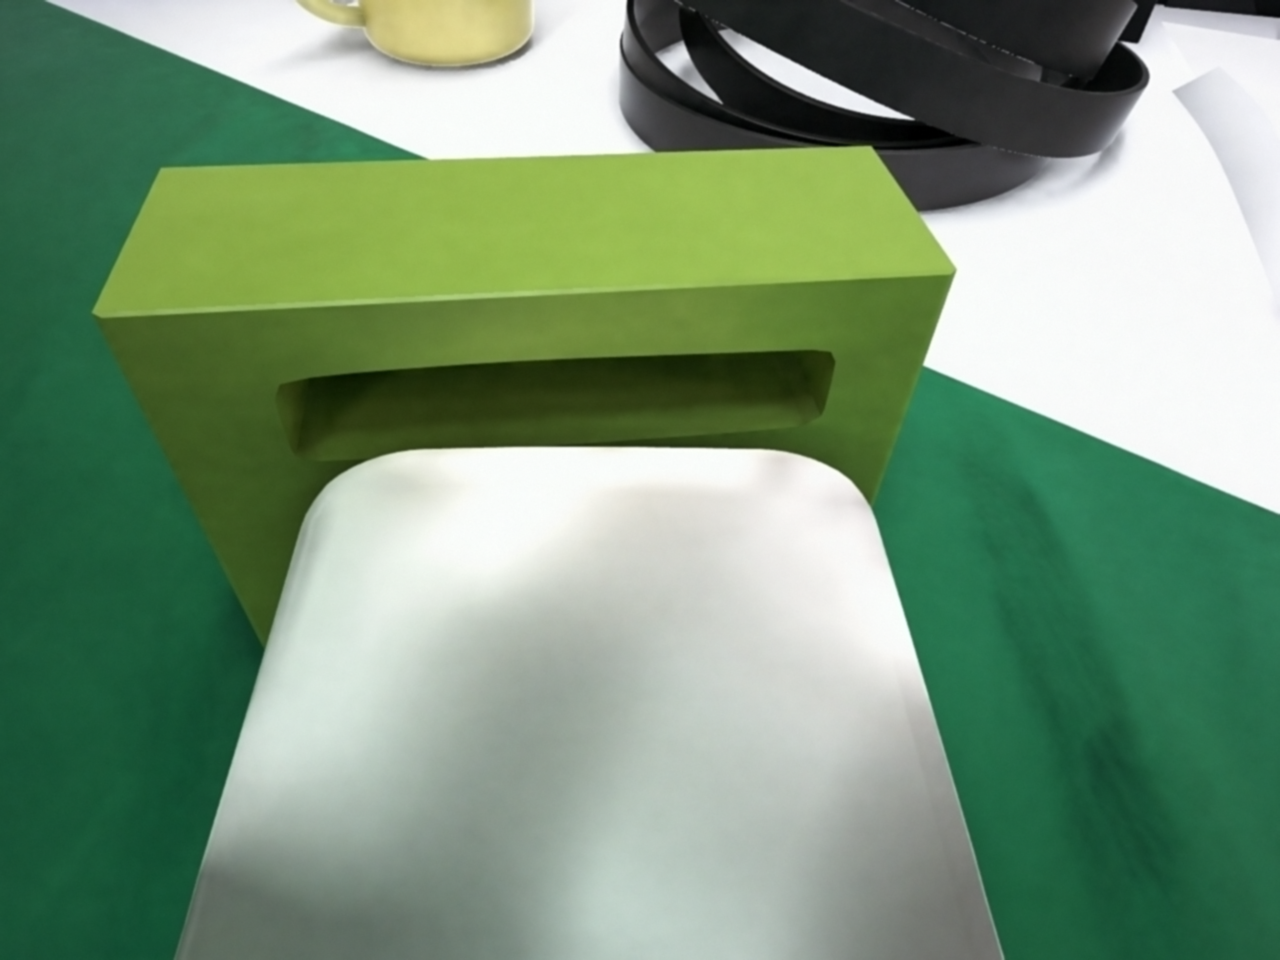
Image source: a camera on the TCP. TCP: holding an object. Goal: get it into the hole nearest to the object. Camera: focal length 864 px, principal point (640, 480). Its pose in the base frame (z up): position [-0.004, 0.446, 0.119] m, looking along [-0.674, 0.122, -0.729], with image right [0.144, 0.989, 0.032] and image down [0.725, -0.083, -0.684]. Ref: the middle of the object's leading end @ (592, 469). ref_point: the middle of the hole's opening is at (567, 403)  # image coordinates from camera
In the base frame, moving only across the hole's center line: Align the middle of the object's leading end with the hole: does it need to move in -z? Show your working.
Move right ≈ -2.3 mm, along [0.00, 1.00, 0.08]
Move away from the camera ≈ -5.2 mm, along [0.00, 0.08, -1.00]
z: -2.3 × 0.08 + -5.2 × -1.0 = 5.0 mm
Final answer: No
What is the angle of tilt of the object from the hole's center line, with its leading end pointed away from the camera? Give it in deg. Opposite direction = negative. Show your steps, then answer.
If it were straight, the object would be seen about 46° from end-on
It's seen about 46° from end-on
Its tail end leans 46 - 46 = 0°
Final answer: 0
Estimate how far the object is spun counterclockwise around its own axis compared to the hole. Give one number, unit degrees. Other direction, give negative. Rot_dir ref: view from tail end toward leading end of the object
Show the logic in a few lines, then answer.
Across its leading end, its midline runs from (383, 471) to (796, 466)
Matched to the hole, that would run from (382, 470) to (795, 467)
So it's rolled about 0°
Final answer: 0
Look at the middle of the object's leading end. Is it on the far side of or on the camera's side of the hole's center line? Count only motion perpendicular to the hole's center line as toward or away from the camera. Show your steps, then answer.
Leading end at (592, 469), hole at (567, 403)
Gap along the axis ≈ 8.7 mm
Pushed straight in, it lands at (586, 427)
Its miss has a component of 26.2 px away from the camera
Scale that way ≈ 5.04 px/mm
Offset = 26.2 / 5.04 = 5.2 mm
Final answer: Far side
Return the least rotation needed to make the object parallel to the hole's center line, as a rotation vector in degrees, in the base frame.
[0, 0, 6]
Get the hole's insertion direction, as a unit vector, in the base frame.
[-1.00, 0.00, 0.00]
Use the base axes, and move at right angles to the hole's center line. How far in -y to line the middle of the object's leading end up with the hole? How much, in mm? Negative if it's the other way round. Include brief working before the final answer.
Move right ≈ -2.3 mm, along [0.00, 1.00, 0.08]
Move away from the camera ≈ -5.2 mm, along [0.00, 0.08, -1.00]
y: -2.3 × 1.0 + -5.2 × 0.08 = -2.7 mm
Final answer: 2.7
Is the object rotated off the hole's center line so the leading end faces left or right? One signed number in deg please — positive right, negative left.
6
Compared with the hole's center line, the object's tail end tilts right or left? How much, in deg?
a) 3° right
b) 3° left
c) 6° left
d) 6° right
c
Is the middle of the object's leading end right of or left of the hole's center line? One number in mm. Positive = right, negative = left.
2.3
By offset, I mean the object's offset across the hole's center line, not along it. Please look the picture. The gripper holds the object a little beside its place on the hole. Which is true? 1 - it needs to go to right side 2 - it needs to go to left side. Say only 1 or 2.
2
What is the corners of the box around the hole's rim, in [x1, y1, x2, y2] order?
[275, 350, 833, 460]
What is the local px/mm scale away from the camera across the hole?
5.2
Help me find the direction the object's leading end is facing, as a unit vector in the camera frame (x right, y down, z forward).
[-0.05, -0.73, 0.69]
